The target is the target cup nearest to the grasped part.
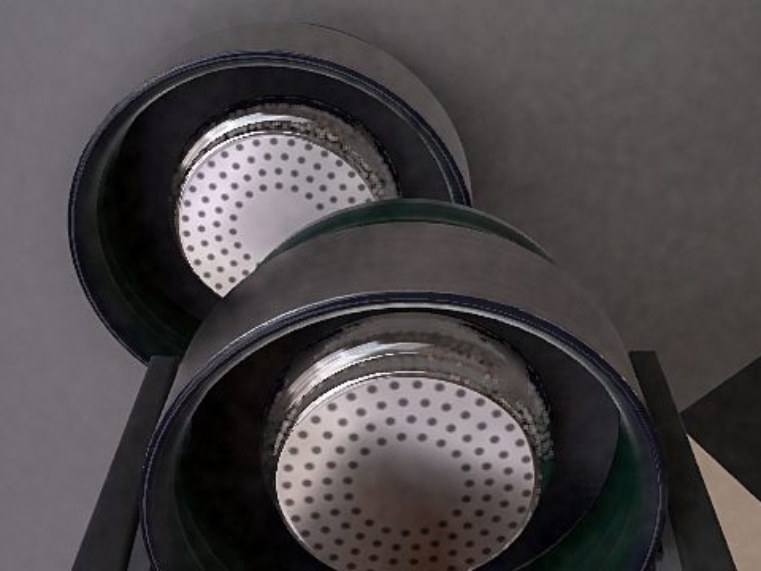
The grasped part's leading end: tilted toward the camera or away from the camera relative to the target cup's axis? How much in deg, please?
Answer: 0.6° away

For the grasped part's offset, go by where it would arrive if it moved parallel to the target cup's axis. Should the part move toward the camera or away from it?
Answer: toward

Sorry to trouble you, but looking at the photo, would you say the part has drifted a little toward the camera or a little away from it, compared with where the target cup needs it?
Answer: away

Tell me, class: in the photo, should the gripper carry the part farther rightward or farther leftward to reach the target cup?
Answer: It should carry it farther leftward.

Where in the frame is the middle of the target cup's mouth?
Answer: (275, 247)

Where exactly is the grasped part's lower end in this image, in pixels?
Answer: (409, 360)

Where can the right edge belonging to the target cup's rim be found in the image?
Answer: (464, 272)

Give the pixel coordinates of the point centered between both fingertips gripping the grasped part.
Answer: (408, 357)

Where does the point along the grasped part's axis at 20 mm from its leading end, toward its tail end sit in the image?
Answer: (408, 438)

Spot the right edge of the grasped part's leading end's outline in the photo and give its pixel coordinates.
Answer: (582, 381)

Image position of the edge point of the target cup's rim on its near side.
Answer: (295, 62)

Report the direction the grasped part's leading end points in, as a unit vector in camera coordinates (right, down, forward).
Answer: [-0.06, -0.40, 0.92]

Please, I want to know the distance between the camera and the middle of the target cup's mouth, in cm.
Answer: 16.1 cm

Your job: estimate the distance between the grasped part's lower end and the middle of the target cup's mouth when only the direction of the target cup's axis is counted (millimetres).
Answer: 11

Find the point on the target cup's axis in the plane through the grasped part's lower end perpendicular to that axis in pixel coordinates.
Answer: (265, 280)

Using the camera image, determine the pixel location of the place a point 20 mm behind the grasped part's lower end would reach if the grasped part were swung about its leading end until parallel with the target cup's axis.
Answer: (407, 439)

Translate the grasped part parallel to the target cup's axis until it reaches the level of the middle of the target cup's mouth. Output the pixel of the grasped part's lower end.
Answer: (409, 324)
